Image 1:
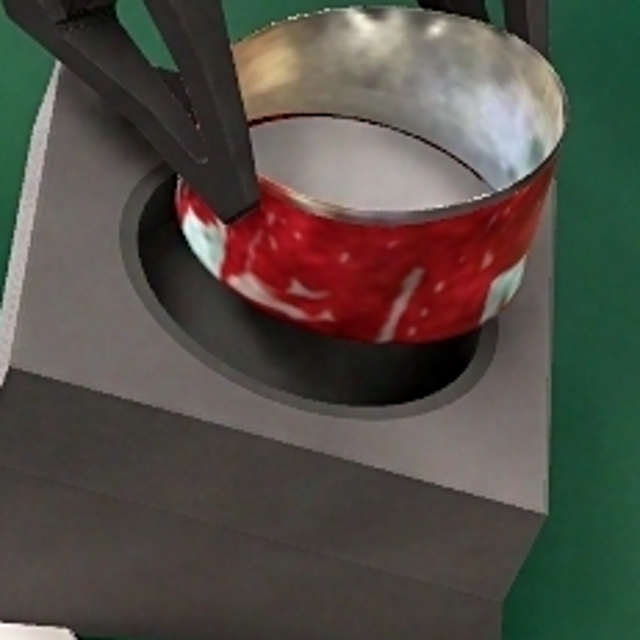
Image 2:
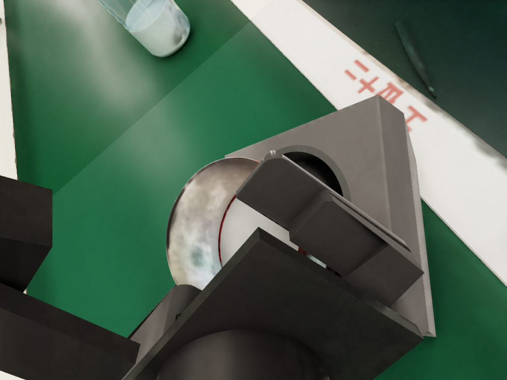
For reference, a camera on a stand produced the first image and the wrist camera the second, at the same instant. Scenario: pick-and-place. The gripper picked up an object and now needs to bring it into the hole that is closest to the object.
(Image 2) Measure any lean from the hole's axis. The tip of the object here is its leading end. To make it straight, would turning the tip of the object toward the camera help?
Yes

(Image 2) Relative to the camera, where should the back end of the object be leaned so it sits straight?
Away from the camera
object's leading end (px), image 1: (350, 228)
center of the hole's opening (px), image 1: (310, 277)
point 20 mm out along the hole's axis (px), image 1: (336, 216)
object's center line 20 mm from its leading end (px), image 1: (368, 163)
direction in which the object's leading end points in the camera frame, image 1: [-0.17, 0.72, 0.68]
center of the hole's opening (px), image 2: (284, 217)
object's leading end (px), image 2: (269, 239)
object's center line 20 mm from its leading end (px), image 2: (247, 236)
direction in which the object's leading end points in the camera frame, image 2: [0.64, 0.19, 0.75]
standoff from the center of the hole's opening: 6.6 mm
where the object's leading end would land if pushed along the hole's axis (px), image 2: (276, 240)
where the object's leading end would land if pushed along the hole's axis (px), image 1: (341, 248)
